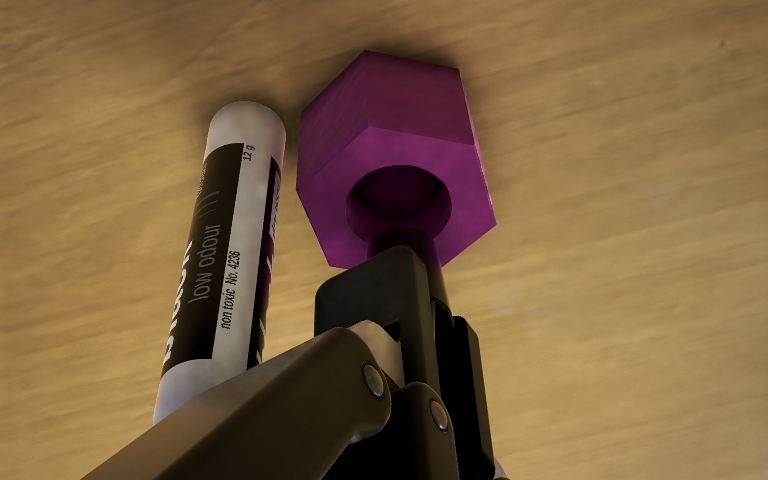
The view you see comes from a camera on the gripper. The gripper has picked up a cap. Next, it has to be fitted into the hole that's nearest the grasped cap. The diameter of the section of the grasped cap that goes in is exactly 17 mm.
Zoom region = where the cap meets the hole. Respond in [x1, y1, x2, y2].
[250, 140, 520, 410]
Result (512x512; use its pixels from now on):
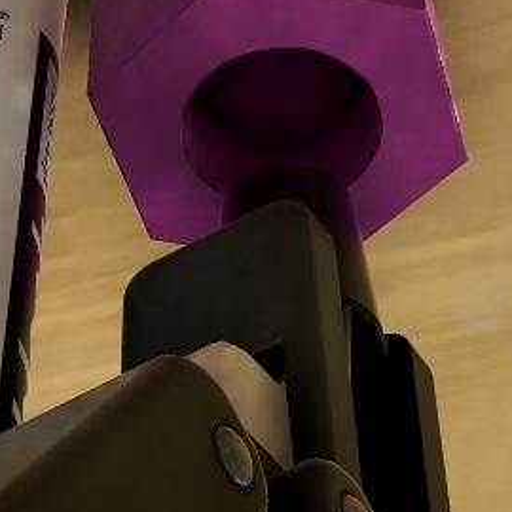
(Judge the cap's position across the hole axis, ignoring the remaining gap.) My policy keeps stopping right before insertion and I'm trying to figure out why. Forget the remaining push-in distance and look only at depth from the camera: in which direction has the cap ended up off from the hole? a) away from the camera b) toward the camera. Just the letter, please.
a
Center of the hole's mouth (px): (281, 131)
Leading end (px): (288, 213)
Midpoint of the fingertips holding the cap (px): (277, 319)
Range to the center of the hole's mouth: 19.0 cm
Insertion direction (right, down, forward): [-0.04, -0.63, 0.77]
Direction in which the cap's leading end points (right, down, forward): [-0.03, -0.64, 0.77]
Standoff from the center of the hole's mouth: 5 mm
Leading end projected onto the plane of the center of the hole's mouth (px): (285, 184)
